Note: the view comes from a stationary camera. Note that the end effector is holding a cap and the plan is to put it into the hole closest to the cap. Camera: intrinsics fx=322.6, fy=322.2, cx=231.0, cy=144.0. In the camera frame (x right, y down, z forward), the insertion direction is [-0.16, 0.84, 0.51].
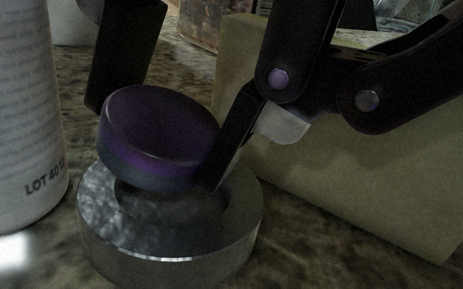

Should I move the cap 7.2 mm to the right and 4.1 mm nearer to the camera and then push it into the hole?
Not yet. Tilt the cap's rear end 13.0° to the left and 8.2° further from the camera, pivoting on its bottom. Then make that move, and guide it straight in.
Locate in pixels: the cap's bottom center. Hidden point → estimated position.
[156, 149]
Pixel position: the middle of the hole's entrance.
[175, 184]
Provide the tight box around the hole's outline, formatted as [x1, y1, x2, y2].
[114, 152, 232, 227]
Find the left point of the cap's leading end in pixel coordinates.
[96, 135]
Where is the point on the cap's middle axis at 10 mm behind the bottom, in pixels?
[164, 127]
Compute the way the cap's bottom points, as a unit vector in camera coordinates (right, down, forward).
[-0.39, 0.73, 0.57]
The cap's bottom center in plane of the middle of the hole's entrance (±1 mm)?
No
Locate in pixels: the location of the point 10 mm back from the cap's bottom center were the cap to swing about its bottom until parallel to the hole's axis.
[157, 123]
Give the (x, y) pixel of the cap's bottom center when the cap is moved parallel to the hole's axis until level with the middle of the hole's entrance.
[155, 176]
